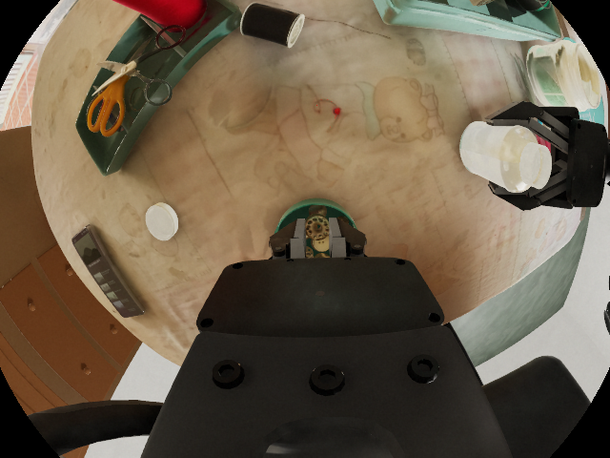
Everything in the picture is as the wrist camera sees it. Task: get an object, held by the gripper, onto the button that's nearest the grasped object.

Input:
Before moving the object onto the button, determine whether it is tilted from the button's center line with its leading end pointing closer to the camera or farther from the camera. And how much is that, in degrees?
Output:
farther, 9 degrees
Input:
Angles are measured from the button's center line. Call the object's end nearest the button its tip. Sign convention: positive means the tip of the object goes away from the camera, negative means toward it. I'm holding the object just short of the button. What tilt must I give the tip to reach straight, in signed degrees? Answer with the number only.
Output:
-9
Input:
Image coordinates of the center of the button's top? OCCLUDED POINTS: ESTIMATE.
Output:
[317, 211]
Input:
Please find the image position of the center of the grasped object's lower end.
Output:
[316, 225]
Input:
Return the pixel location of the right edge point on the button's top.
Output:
[327, 211]
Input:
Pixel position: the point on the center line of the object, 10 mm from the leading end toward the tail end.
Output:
[316, 228]
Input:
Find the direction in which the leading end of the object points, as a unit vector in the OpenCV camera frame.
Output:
[0.04, -0.26, 0.96]
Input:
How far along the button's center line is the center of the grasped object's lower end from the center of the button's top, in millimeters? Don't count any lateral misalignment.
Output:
Unclear from this far: probably 27 to 50 mm. A closer look would help.
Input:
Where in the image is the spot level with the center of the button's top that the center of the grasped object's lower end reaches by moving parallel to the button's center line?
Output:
[315, 211]
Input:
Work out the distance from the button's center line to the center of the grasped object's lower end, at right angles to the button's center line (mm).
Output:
2.1 mm
